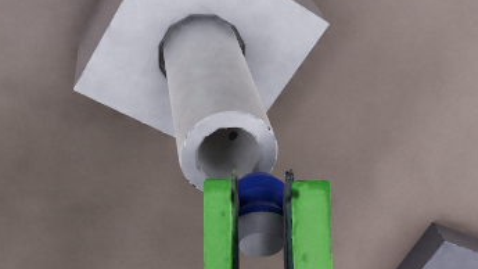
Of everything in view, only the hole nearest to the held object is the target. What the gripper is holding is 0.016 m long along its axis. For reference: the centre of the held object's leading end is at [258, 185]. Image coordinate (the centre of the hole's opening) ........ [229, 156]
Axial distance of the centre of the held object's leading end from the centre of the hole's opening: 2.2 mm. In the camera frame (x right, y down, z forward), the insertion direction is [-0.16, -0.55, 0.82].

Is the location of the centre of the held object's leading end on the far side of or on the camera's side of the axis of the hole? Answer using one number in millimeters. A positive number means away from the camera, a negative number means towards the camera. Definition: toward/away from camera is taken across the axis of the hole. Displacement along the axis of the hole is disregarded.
8
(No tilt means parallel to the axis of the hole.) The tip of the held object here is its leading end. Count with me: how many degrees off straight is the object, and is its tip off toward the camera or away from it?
15 degrees, toward the camera.
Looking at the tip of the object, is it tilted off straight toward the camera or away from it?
Toward
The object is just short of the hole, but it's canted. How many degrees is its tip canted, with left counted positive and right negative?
-11°
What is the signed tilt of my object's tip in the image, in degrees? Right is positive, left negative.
11°
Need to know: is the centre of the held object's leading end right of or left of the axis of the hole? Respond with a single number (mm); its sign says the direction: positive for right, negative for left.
4
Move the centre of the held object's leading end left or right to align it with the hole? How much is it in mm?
left, 4 mm
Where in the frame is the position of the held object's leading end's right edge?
[284, 181]
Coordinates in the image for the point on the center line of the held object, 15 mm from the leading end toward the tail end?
[261, 241]
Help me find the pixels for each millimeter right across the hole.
4.5
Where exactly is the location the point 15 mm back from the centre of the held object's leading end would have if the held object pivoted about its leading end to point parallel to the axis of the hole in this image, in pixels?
[271, 226]
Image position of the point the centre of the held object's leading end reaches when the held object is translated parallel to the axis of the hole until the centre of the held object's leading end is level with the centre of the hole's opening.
[256, 179]
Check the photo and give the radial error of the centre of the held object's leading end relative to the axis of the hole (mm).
9 mm
